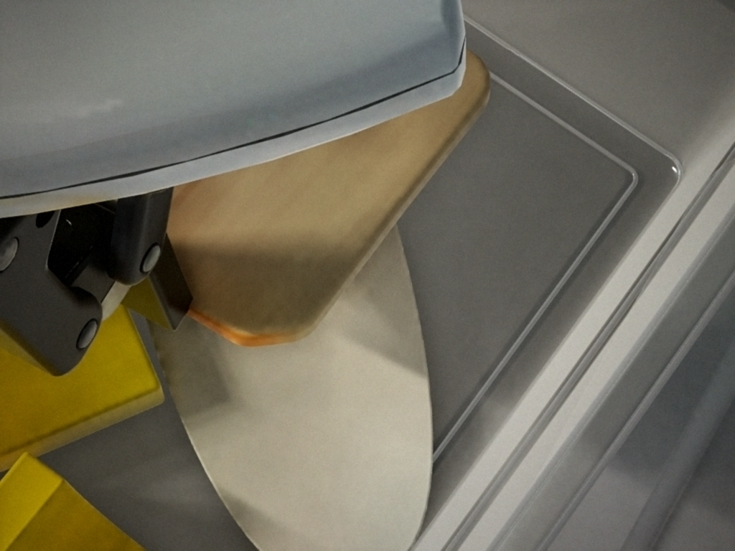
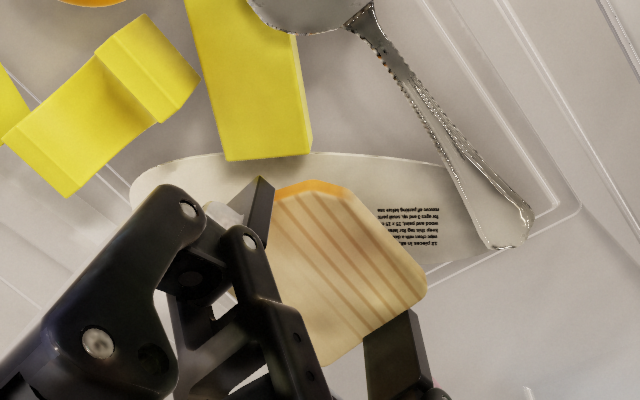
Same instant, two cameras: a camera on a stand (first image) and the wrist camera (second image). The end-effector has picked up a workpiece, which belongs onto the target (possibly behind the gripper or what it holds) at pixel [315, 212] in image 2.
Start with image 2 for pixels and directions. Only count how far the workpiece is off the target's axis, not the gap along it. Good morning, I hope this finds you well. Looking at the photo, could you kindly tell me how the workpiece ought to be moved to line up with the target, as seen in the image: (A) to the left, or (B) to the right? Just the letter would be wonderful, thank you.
A
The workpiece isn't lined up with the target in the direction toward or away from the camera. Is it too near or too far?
Too far
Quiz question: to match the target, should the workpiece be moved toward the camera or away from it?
Toward it
